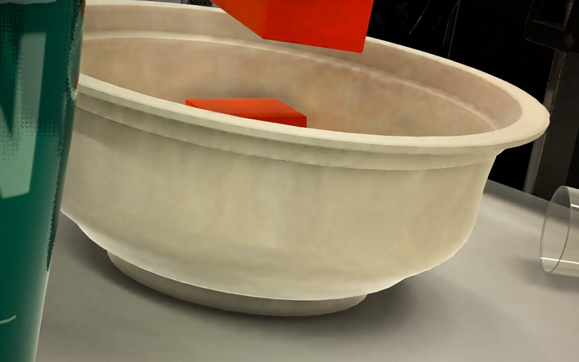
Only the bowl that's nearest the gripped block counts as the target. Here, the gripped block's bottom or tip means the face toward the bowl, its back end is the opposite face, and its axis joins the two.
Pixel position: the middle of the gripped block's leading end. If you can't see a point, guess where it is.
(279, 24)
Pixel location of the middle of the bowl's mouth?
(272, 63)
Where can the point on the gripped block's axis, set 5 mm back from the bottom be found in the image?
(282, 6)
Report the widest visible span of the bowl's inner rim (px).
509 px
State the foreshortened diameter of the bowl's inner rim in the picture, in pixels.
99 px
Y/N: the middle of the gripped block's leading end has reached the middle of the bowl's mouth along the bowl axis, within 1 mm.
No
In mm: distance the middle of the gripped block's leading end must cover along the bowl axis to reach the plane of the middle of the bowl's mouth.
8.9 mm
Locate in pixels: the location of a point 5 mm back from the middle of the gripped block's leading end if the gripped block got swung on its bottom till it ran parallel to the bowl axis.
(281, 6)
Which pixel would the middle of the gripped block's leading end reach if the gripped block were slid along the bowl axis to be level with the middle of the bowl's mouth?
(274, 54)
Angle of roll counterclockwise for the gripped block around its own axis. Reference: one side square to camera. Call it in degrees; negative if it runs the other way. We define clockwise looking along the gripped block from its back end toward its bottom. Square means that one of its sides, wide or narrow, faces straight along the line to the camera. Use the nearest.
20
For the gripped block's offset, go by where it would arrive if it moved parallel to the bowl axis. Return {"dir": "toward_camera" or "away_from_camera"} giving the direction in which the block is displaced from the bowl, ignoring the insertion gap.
{"dir": "away_from_camera"}
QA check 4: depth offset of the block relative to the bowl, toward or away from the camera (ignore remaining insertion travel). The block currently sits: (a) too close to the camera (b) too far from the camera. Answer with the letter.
b
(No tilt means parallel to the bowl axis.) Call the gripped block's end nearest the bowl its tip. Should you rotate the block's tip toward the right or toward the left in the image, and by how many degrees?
Toward the right, 2°
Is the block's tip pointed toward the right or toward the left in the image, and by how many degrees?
Toward the left, 2°
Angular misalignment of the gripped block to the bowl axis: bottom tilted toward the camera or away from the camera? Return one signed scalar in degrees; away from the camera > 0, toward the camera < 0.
-1
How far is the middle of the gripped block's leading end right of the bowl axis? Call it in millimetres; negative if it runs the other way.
0.1
